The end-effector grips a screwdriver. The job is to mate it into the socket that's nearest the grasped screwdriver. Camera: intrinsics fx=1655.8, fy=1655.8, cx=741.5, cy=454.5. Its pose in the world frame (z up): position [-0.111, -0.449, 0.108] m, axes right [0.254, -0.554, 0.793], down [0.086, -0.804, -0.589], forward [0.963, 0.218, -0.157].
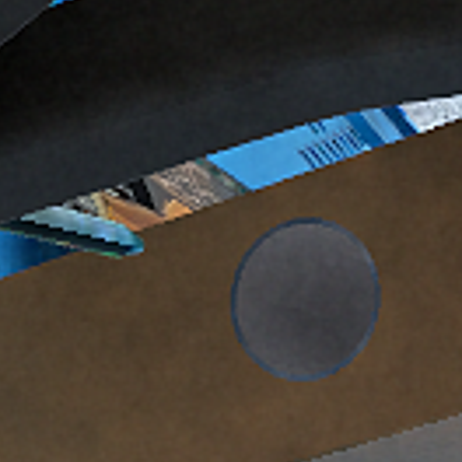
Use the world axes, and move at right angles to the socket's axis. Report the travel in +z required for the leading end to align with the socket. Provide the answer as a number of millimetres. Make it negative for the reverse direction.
2.7

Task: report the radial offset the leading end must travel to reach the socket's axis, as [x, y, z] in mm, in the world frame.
[0.2, -4.1, 2.7]

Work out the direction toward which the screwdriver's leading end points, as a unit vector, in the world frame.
[1.00, 0.06, 0.02]

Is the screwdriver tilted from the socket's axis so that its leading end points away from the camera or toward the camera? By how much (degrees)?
0.0°

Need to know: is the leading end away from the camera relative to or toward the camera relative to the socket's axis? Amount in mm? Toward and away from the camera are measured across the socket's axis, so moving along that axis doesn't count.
away, 4.9 mm

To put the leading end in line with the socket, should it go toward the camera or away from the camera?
toward

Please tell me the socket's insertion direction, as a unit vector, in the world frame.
[1.00, 0.05, 0.00]
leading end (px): (141, 246)
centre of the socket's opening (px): (304, 299)
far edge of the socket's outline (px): (238, 280)
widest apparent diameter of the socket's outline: 152 px
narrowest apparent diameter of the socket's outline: 137 px
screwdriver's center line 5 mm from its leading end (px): (98, 235)
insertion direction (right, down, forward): [0.23, 0.05, 0.97]
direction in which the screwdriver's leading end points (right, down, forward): [0.23, 0.03, 0.97]
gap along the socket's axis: 15.5 mm
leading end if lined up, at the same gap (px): (198, 268)
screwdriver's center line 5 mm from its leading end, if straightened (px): (98, 233)
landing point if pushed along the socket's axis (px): (252, 279)
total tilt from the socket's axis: 1.3°
